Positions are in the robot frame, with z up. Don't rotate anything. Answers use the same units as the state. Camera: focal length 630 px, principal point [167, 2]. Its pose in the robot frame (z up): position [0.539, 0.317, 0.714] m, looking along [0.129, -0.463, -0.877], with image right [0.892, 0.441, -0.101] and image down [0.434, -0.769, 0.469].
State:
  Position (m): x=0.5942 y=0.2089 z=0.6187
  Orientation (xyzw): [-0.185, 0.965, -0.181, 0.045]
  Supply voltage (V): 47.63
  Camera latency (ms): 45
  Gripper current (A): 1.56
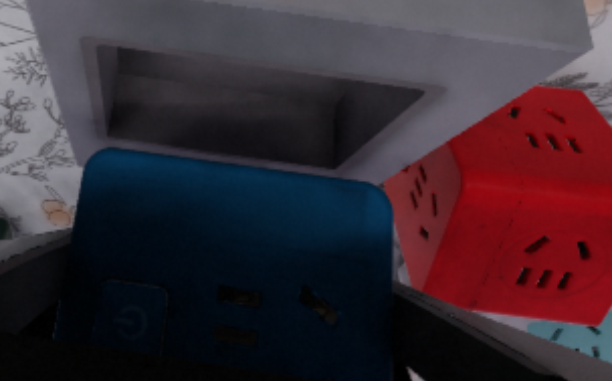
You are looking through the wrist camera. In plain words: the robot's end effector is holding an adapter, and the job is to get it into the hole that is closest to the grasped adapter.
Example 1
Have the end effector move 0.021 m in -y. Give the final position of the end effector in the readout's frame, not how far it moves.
x=0.5942 y=0.1879 z=0.6187
